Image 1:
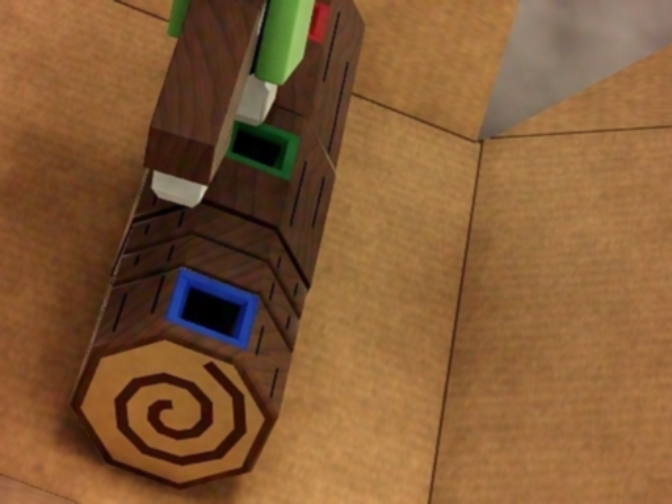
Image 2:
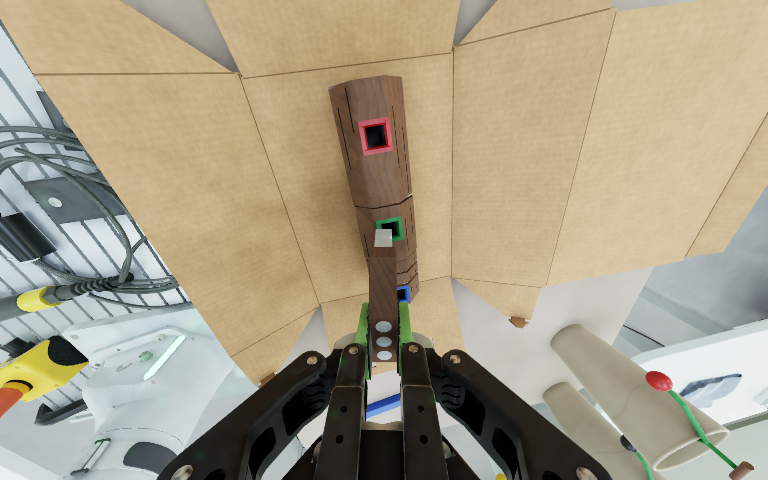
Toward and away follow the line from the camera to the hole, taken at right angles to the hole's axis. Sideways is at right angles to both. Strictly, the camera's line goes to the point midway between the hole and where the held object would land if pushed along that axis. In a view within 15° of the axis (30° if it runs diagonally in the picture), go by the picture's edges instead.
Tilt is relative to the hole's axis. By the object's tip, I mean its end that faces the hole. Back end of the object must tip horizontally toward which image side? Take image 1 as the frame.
Right

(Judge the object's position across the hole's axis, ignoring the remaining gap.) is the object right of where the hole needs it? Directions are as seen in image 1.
no

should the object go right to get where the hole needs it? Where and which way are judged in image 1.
yes

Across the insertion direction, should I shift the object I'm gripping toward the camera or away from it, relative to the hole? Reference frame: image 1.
I should shift it toward the camera.

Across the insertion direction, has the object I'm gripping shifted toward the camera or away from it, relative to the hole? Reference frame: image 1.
It has shifted away from the camera.

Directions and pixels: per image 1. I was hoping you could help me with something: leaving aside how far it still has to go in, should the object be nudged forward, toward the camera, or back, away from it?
forward

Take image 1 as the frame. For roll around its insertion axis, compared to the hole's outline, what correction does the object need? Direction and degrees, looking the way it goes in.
Counterclockwise 6.4°

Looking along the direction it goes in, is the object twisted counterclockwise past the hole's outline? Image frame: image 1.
No.

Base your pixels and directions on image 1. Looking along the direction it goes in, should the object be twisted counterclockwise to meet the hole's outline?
Yes.
